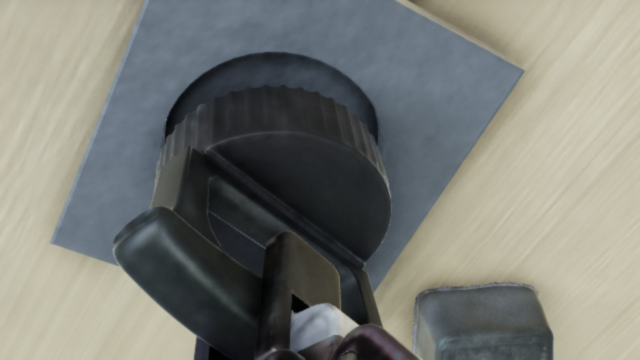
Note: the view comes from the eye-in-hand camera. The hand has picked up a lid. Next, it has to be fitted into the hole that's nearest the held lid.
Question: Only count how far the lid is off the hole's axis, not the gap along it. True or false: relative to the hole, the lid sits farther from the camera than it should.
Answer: True
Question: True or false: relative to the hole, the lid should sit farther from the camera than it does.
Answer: False
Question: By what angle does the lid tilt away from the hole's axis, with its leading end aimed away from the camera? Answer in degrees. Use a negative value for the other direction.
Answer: -13.4
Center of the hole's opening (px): (274, 161)
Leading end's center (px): (270, 177)
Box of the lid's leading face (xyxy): [157, 83, 379, 251]
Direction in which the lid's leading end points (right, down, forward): [-0.10, -0.66, 0.74]
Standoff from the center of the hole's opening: 0.91 cm
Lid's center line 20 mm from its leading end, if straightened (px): (272, 210)
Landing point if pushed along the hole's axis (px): (270, 164)
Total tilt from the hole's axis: 13.5 deg
